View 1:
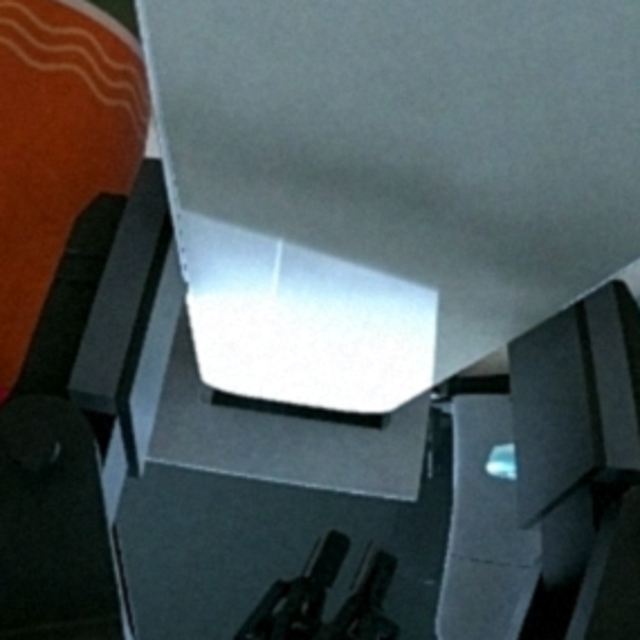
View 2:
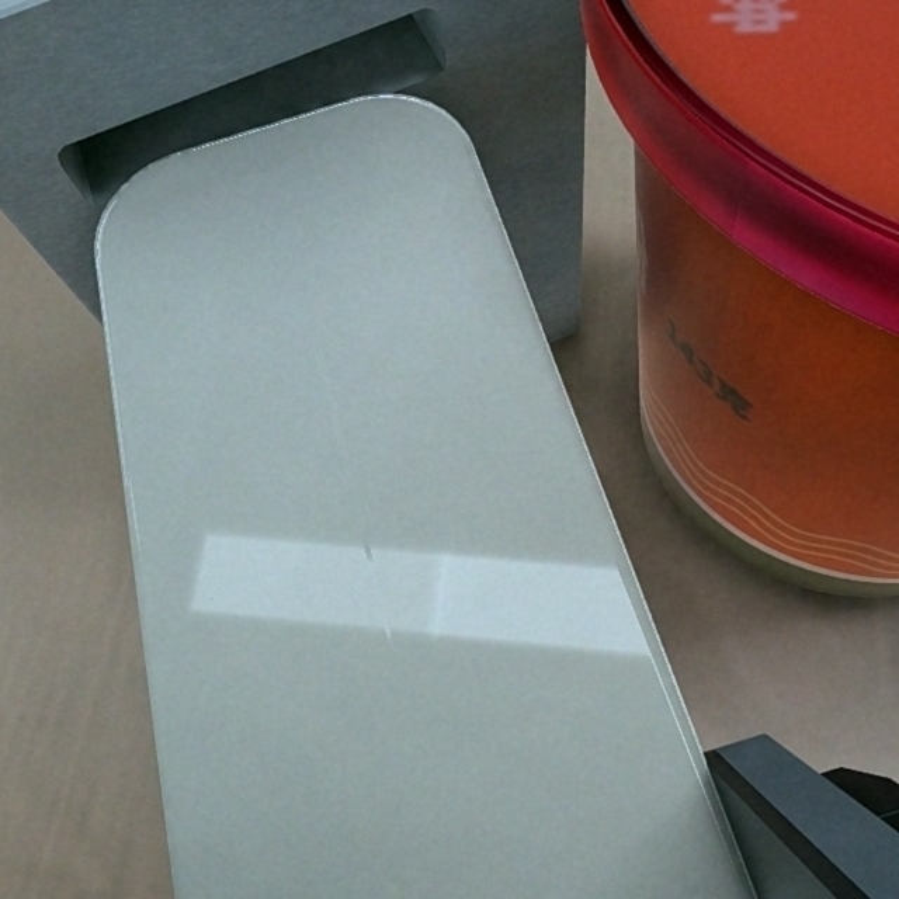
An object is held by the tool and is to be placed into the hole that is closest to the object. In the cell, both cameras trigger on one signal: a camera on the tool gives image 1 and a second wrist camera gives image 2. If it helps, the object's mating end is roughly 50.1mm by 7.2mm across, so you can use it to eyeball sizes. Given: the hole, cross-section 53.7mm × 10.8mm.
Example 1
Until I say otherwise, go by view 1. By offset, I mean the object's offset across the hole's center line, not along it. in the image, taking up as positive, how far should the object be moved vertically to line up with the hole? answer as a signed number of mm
-1.6 mm

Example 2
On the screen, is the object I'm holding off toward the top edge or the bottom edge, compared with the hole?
top

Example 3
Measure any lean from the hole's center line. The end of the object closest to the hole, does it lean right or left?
It leans left.

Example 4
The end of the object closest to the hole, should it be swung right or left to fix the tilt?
It should be swung right.

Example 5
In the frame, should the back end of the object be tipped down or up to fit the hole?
down

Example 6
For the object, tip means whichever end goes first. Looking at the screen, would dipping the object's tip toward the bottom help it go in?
No

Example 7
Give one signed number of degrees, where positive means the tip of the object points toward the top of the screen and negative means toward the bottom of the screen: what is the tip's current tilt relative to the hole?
-2
